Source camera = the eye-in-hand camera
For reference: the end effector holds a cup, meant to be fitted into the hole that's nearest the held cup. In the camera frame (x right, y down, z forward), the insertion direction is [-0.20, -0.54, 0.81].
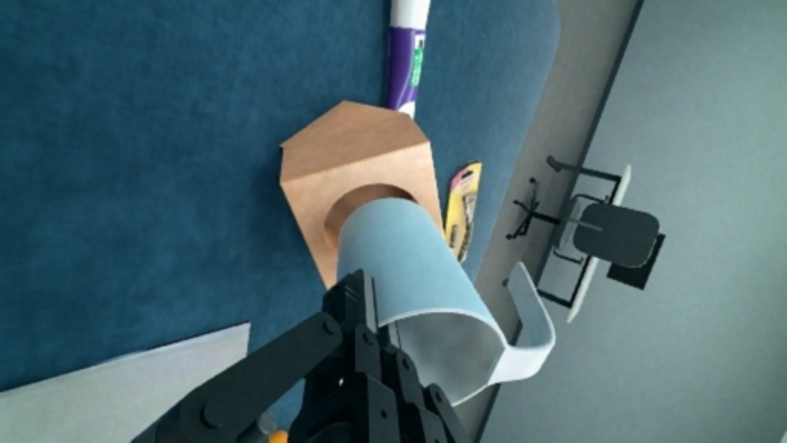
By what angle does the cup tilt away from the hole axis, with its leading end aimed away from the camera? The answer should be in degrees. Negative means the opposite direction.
0
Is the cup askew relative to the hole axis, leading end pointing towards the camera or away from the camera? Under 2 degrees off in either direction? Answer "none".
none
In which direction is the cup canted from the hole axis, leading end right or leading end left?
Right
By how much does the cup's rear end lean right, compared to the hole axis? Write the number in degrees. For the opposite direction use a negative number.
-2
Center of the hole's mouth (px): [374, 228]
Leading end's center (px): [387, 237]
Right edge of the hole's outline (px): [422, 214]
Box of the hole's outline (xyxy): [323, 183, 423, 267]
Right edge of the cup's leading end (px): [432, 225]
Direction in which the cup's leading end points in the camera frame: [-0.17, -0.56, 0.81]
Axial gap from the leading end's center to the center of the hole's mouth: 1.3 cm
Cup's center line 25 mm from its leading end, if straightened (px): [394, 261]
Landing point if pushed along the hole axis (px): [383, 227]
